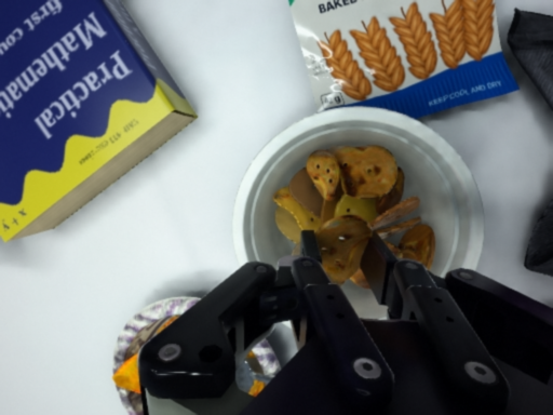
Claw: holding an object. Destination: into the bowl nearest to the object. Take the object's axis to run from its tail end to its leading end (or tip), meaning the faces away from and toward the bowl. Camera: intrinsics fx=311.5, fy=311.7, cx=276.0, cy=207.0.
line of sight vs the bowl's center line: 15 deg
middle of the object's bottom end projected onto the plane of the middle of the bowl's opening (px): (334, 236)
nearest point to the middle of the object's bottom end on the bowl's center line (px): (354, 247)
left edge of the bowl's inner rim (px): (242, 230)
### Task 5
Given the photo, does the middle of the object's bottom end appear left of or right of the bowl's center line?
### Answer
left
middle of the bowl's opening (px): (350, 234)
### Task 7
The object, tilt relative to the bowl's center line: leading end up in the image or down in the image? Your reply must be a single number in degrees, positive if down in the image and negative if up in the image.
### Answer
-34
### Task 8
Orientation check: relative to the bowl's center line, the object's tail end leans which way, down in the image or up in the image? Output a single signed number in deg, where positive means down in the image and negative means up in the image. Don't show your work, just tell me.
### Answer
34
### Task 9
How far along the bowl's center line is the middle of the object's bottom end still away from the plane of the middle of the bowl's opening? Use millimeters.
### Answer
Hard to tell when looking along the axis: probably 14 to 35 mm. A side view would help.
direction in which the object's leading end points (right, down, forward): [0.13, -0.68, 0.72]
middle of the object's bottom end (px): (335, 248)
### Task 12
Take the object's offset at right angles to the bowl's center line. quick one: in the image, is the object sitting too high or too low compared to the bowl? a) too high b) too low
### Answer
b
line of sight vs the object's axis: 51 deg
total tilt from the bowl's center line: 34 deg
